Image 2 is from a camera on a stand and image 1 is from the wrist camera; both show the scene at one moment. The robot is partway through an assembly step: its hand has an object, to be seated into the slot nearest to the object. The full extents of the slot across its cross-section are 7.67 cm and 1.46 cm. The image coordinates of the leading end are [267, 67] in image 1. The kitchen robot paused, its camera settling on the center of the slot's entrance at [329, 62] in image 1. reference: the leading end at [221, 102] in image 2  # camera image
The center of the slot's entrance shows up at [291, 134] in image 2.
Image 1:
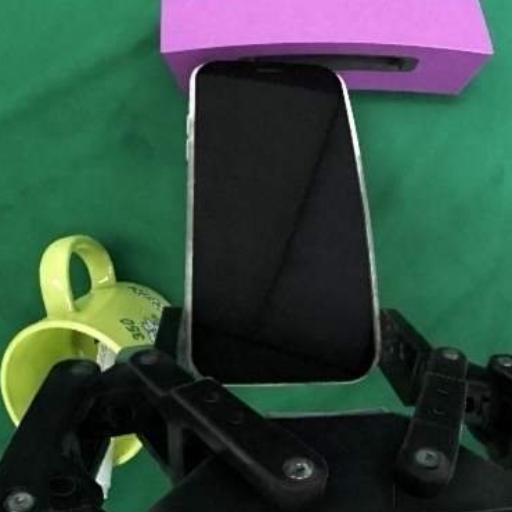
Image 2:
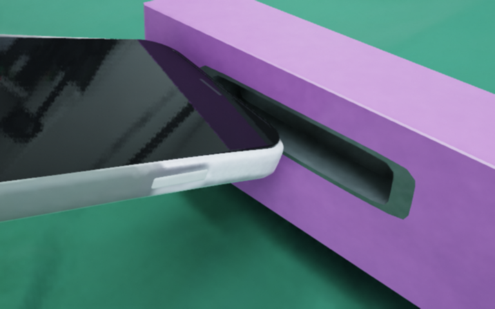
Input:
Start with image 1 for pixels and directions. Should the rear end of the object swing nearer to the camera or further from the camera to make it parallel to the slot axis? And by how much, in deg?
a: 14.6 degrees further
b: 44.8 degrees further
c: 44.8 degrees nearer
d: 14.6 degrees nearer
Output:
a
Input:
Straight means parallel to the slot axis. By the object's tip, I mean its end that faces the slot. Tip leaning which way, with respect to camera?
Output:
Away from the camera.
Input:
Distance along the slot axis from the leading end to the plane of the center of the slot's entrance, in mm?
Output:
2.0 mm
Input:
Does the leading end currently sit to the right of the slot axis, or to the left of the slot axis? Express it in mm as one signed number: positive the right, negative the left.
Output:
-30.6
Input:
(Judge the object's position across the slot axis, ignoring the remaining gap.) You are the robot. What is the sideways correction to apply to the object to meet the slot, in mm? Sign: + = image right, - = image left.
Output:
+30.6 mm
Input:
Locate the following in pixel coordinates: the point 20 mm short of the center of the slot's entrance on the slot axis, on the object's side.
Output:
[333, 97]
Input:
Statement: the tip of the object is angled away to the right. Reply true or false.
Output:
false
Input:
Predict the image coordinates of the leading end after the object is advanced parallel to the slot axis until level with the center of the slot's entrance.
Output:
[266, 64]
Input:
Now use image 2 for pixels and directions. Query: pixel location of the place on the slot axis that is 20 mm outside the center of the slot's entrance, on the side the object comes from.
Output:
[242, 155]
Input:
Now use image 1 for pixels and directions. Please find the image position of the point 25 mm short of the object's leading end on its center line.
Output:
[270, 105]
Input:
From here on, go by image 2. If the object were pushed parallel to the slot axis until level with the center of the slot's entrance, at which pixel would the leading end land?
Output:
[226, 100]
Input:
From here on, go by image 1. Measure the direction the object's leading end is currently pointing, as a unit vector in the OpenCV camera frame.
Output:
[0.01, -0.97, 0.23]
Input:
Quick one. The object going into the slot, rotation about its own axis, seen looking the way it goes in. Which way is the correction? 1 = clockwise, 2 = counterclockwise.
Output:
2
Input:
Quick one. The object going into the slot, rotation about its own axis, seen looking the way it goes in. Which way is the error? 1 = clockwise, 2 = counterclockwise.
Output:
1
